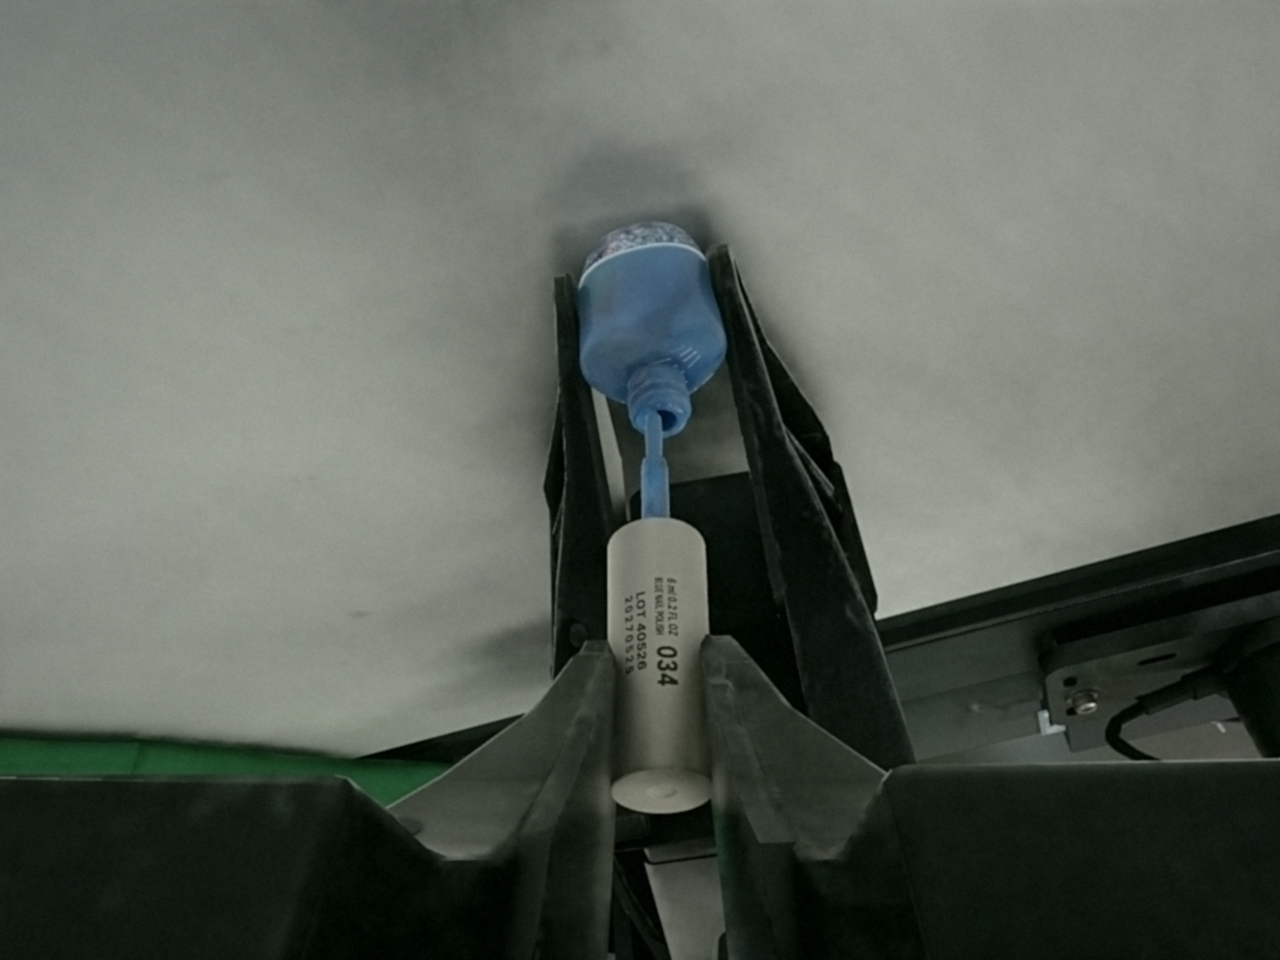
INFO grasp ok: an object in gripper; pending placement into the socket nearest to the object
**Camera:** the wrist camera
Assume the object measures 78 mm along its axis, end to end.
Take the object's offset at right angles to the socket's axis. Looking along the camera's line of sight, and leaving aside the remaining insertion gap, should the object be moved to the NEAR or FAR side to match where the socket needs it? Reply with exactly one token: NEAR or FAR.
FAR
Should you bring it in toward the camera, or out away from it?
Out away from it
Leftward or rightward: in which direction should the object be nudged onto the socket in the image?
Rightward
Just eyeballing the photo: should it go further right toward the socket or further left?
It should go further right.
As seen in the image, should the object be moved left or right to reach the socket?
Right
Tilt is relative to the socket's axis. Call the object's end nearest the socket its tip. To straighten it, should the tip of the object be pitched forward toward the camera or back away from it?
The tip should be pitched forward toward the camera.
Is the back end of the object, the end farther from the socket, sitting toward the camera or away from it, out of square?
Toward the camera
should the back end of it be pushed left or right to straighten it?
right
